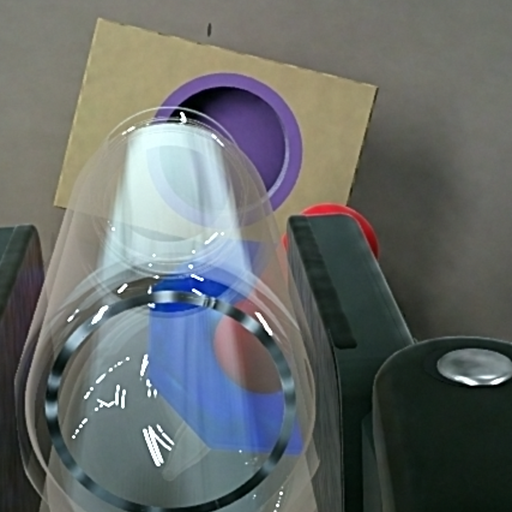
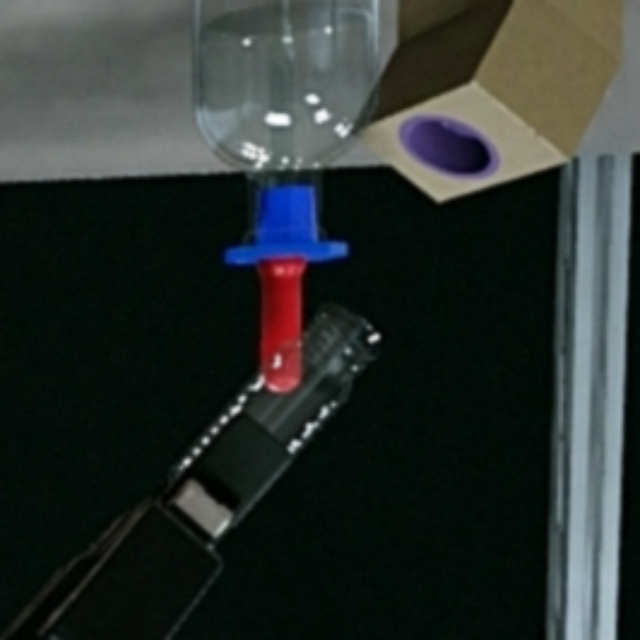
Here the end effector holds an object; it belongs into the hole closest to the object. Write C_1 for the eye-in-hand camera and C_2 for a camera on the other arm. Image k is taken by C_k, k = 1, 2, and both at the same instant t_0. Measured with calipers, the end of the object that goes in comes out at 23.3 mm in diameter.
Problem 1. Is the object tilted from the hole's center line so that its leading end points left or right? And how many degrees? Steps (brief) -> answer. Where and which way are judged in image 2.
Leading end at (351, 327)
30 mm back along its center line: (290, 397)
If it were straight, that would be at (308, 408)
The difference has a component of 21.1 px left
At about 3.24 px/mm, that's 21.1 / 3.24 = 6.5 mm
Its back end leans asin(6.5 / 30) = 13° that way, so its leading end points right
Final answer: 13° right
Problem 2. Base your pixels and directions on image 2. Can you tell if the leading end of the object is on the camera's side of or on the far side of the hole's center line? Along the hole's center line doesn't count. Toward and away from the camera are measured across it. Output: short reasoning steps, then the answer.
Leading end at (351, 327), hole at (448, 147)
Gap along the axis ≈ 72.6 mm
Pushed straight in, it lands at (454, 135)
Its miss has a component of 13.6 px towards the camera
Scale that way ≈ 1.68 px/mm
Offset = 13.6 / 1.68 = 8.1 mm
Final answer: camera's side
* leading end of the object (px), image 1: (168, 182)
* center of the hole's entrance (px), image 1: (224, 151)
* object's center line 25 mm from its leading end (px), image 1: (169, 236)
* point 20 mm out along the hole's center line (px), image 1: (223, 155)
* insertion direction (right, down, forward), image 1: [0.05, -0.07, 1.00]
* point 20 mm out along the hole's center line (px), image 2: (420, 199)
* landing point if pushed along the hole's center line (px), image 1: (187, 160)
